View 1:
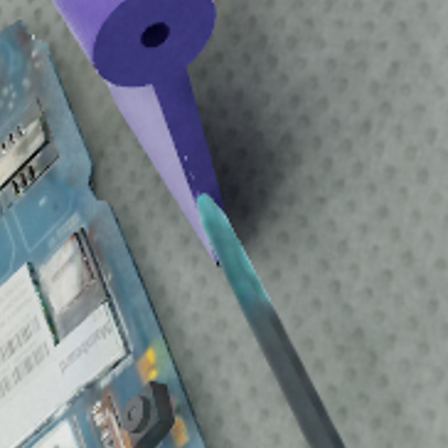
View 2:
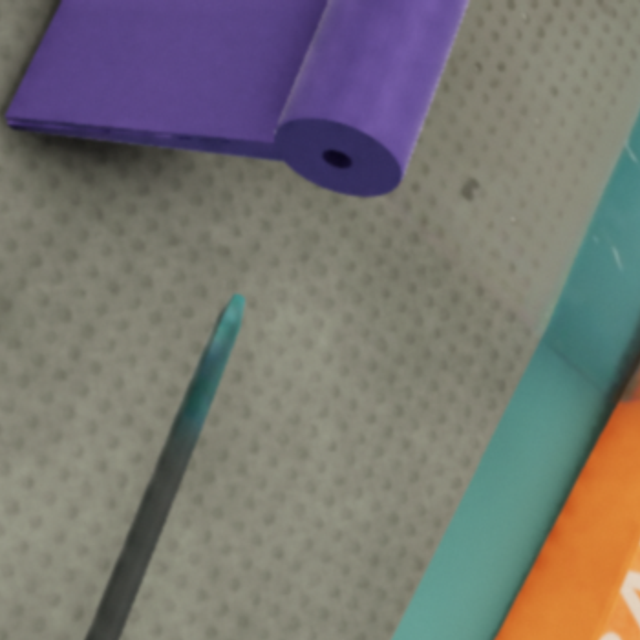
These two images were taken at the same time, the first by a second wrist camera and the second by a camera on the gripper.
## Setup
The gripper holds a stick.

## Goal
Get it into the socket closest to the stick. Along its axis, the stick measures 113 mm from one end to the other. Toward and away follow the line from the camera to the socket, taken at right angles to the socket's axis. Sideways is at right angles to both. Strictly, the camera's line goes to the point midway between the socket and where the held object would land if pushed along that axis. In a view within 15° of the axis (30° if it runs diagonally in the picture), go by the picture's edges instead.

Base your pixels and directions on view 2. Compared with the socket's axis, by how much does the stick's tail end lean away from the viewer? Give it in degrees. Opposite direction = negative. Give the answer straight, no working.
-6.2
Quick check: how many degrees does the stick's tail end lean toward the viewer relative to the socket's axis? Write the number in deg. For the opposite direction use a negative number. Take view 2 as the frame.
6.2
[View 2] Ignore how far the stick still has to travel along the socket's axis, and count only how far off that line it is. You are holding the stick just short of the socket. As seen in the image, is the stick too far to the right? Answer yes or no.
No
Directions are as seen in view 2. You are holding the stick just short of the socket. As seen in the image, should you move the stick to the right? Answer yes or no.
Yes
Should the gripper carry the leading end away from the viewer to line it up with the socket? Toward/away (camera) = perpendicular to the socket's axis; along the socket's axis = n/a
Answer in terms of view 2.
yes
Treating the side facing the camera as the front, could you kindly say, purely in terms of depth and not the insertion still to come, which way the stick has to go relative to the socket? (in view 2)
Toward the back
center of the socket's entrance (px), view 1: [155, 35]
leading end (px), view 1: [202, 199]
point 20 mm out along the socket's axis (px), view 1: [218, 130]
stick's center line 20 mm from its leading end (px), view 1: [258, 309]
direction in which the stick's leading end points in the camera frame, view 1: [-0.34, -0.72, 0.61]
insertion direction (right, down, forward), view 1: [-0.43, -0.71, 0.55]
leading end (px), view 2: [238, 297]
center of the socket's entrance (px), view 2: [337, 159]
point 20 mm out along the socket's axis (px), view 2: [289, 280]
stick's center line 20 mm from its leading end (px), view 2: [185, 428]
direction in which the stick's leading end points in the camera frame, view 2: [0.34, -0.86, 0.38]
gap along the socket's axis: 26.8 mm
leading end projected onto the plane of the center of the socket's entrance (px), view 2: [306, 130]
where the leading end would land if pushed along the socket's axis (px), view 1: [118, 68]
